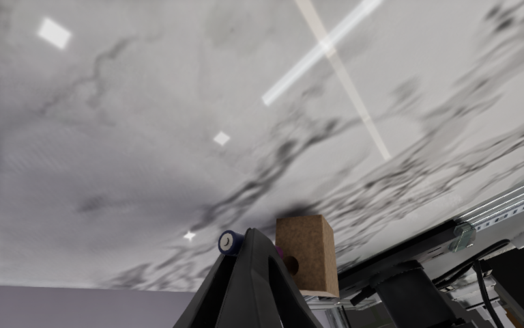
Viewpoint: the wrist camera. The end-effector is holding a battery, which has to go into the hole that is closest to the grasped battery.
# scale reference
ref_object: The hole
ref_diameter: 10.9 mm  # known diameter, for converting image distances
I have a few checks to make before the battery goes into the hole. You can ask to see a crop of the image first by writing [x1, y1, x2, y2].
[230, 210, 330, 310]
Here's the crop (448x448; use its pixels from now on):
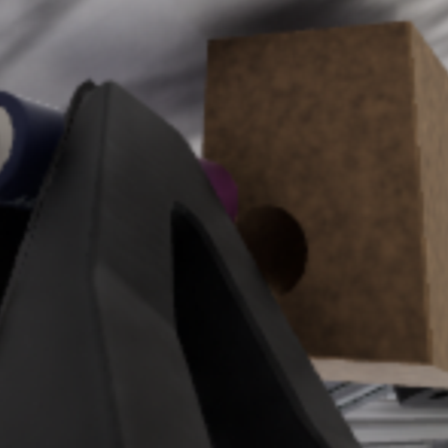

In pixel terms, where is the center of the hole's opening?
(265, 251)

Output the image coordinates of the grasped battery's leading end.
(206, 203)

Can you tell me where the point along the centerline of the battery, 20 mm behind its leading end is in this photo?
(118, 179)

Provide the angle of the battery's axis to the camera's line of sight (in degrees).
31°

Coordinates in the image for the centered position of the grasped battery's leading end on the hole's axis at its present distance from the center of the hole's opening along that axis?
(257, 247)

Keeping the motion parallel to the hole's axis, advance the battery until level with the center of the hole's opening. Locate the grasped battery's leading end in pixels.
(215, 208)

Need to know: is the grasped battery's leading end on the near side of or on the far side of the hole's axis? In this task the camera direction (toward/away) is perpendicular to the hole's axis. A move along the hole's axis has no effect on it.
Far side

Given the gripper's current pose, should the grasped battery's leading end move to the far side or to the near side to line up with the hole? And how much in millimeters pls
Near side, 8.6 mm

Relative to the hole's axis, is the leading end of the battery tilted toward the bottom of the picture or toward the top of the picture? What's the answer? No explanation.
Up

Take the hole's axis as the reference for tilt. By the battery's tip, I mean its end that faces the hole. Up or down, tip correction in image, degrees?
Down 7°

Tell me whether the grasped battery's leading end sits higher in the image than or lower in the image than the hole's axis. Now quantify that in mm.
Higher, 1.6 mm

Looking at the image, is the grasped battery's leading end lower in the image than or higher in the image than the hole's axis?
Higher

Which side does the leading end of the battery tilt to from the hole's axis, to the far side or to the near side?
Near side

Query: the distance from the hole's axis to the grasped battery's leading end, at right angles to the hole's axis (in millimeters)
8.8 mm
